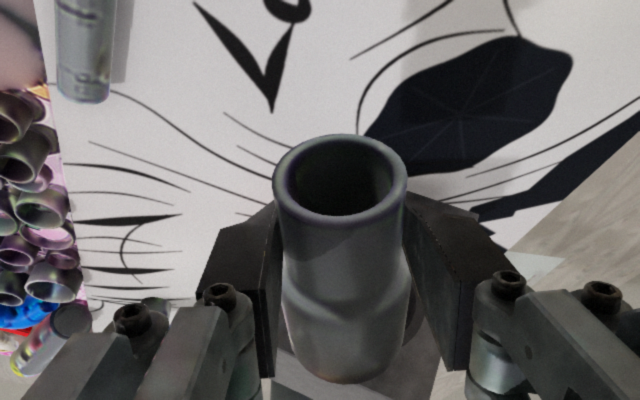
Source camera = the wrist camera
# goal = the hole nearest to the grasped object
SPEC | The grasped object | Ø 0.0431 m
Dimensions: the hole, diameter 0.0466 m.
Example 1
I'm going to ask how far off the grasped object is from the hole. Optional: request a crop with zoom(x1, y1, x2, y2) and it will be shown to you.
zoom(150, 80, 470, 400)
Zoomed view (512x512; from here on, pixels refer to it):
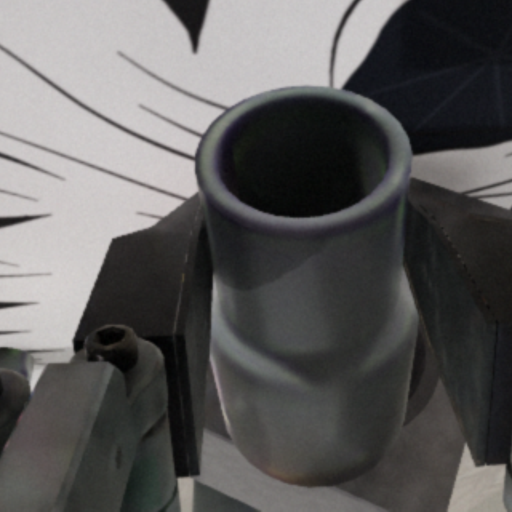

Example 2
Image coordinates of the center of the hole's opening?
[345, 346]

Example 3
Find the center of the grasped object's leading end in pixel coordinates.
[313, 395]

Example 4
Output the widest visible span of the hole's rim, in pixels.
162 px

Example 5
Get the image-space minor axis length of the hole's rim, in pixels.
143 px

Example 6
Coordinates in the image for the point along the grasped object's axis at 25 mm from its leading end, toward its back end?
[310, 338]

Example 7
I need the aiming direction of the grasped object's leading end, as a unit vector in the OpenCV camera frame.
[0.07, 0.69, 0.72]

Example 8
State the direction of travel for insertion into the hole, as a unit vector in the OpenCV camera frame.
[-0.03, 0.64, 0.77]

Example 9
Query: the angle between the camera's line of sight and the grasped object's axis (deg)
28 degrees

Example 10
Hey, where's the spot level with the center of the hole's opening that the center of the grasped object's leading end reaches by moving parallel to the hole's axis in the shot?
[305, 441]

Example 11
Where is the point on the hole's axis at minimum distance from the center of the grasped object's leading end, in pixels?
[356, 293]

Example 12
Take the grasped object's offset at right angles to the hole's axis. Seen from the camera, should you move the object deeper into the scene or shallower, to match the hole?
Deeper

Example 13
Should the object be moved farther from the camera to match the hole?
Yes

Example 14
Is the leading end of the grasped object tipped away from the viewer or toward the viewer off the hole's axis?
Toward

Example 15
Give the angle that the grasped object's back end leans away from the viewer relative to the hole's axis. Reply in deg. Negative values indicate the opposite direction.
2

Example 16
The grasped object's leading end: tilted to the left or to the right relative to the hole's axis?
Right

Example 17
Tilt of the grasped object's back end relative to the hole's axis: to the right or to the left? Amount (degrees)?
Left, 6 degrees

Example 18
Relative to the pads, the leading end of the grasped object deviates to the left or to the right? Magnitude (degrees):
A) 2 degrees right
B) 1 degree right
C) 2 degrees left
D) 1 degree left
A
